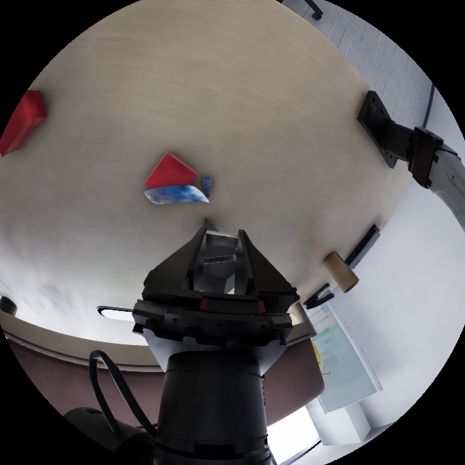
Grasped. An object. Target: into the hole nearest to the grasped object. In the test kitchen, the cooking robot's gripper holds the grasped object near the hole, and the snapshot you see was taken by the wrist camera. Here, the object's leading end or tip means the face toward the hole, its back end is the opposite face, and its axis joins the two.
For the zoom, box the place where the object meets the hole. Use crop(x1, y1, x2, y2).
crop(170, 200, 270, 300)
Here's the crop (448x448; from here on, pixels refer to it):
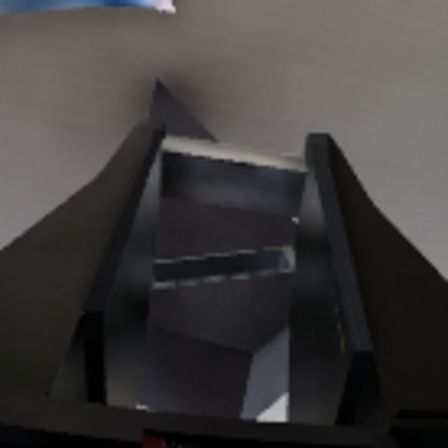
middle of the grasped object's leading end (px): [231, 199]
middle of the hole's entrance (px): [221, 267]
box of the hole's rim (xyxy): [150, 247, 292, 287]
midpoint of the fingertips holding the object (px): [233, 182]
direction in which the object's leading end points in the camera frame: [-0.14, 0.85, 0.50]
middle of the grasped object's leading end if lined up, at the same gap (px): [230, 199]
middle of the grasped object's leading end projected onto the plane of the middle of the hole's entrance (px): [222, 266]

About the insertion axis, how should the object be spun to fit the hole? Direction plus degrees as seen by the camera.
CCW 22°

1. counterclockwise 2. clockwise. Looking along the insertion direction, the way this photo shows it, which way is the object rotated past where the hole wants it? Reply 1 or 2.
2

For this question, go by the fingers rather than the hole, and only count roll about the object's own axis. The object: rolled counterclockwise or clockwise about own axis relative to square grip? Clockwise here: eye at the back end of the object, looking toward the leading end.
clockwise

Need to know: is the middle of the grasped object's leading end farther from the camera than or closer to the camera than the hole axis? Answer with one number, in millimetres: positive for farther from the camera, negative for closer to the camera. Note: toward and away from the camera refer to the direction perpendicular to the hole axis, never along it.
0

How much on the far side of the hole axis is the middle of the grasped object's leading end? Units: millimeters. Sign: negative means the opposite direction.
0

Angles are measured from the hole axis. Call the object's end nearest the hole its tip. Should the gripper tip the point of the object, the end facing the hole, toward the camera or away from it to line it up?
Away from it
